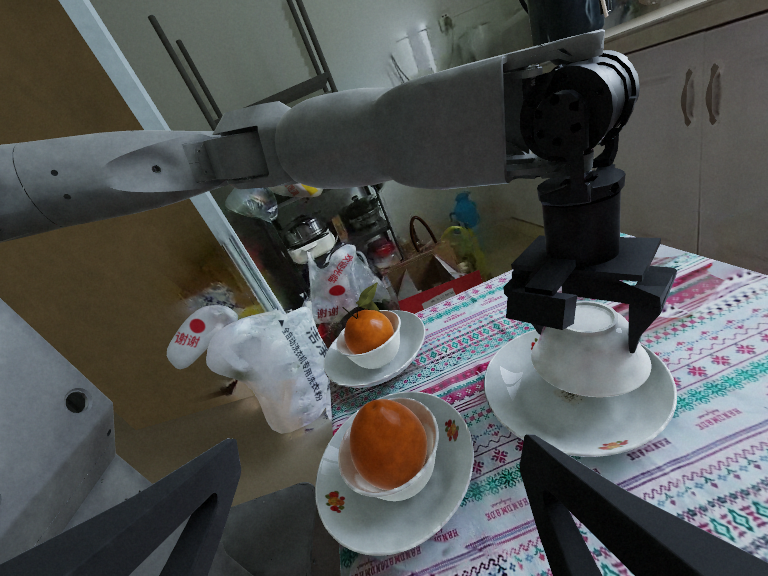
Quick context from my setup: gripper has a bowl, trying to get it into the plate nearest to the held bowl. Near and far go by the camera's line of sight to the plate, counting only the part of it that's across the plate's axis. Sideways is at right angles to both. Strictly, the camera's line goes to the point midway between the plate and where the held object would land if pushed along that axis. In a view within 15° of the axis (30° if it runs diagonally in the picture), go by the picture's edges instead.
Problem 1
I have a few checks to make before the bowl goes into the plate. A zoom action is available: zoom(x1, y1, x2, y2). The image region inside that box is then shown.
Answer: zoom(368, 176, 768, 576)
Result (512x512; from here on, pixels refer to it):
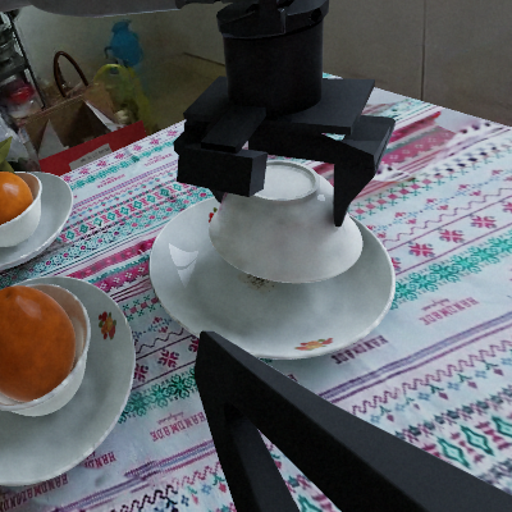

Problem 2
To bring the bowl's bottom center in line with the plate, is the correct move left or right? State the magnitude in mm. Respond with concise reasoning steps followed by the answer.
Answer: Bottom at (279, 233), plate at (255, 258)
Gap along the axis ≈ 6.0 mm
Pushed straight in, it lands at (280, 238)
Its miss has a component of 27.9 px right
Scale that way ≈ 1.35 px/mm
Offset = 27.9 / 1.35 = 20.7 mm
Final answer: 20.7 mm left

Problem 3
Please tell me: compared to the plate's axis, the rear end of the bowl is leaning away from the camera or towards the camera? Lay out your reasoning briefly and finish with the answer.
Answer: If it were straight, the bowl would be seen about 45° from end-on
It's seen about 48° from end-on
Its rear end leans 48 - 45 = 3° away from the camera, so its bottom points towards the camera
Final answer: Away

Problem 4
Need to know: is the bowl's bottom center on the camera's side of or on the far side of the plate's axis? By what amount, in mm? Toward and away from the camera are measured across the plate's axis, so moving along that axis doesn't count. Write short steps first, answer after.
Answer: Bottom at (279, 233), plate at (255, 258)
Gap along the axis ≈ 6.0 mm
Pushed straight in, it lands at (280, 238)
Its miss has a component of 19.3 px away from the camera
Scale that way ≈ 0.89 px/mm
Offset = 19.3 / 0.89 = 21.7 mm
Final answer: 21.7 mm to the far side

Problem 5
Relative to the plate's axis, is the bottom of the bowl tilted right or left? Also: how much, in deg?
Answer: 4° left

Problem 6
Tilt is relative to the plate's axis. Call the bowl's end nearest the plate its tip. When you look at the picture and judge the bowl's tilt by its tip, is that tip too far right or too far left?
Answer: The tip is too far left.
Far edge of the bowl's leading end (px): (271, 193)
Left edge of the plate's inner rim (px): (150, 258)
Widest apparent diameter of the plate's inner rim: 241 px
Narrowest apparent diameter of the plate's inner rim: 161 px
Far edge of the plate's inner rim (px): (247, 191)
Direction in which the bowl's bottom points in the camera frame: [0.29, 0.85, 0.44]
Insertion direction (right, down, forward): [0.36, 0.82, 0.44]
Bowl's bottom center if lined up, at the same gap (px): (254, 252)
